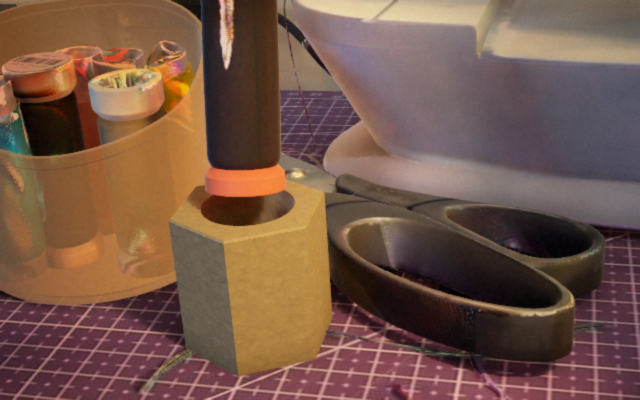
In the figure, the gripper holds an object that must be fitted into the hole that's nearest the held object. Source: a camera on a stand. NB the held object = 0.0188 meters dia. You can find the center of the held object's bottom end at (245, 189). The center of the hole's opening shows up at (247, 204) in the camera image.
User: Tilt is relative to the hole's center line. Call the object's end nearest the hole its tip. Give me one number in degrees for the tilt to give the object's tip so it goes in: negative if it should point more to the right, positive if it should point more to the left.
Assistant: -4°

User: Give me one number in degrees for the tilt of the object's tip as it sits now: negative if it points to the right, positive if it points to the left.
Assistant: +4°

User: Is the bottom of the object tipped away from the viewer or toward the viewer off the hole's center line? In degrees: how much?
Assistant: Toward, 13 degrees

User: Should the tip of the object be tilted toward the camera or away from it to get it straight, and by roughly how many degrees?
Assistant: Away from the camera, 13°

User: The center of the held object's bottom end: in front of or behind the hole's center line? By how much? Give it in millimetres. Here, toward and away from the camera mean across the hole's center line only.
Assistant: 0 mm
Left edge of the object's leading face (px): (205, 191)
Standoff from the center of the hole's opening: 4 mm
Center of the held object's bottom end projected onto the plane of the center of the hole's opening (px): (246, 204)
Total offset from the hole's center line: 0 mm
